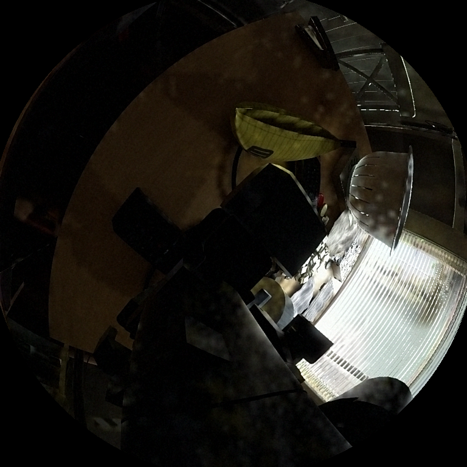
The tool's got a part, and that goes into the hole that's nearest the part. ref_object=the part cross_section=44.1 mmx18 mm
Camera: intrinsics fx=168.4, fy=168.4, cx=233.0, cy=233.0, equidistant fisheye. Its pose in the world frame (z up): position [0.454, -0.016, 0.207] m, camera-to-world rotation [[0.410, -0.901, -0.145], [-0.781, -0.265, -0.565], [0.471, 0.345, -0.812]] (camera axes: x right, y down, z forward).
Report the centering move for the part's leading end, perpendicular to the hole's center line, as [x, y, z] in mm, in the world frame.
[10.8, -5.3, 11.9]
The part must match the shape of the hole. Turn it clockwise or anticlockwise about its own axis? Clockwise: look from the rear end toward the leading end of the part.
anticlockwise
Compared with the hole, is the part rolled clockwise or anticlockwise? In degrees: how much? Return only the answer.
clockwise, 9°
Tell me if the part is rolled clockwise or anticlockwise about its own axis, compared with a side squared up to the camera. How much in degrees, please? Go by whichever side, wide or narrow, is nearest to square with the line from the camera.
clockwise, 24°
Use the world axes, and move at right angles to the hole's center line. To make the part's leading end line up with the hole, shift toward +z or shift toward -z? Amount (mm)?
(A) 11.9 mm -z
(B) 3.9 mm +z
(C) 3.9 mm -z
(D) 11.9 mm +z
D
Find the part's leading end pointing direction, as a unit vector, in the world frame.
[-0.40, -0.90, 0.17]
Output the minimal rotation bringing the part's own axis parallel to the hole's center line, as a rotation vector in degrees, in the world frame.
[9, -4, -2]
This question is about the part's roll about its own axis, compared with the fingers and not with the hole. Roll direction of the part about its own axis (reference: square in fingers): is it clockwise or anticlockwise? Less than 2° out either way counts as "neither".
clockwise
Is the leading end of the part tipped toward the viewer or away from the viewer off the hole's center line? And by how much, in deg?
toward, 10°
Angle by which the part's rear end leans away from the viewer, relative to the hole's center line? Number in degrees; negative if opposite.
+10
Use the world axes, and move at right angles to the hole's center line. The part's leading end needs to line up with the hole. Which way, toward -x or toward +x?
+x
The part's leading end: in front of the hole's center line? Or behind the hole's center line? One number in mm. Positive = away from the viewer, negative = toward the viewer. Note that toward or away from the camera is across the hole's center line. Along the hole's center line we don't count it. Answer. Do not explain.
+14.1
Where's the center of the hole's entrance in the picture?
(253, 304)
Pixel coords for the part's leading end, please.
(240, 304)
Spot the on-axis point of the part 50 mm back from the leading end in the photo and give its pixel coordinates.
(214, 285)
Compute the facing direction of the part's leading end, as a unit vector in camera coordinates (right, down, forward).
[0.62, 0.66, 0.43]
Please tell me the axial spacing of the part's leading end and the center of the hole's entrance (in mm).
3.7 mm
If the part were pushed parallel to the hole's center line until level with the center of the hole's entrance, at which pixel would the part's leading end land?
(242, 305)
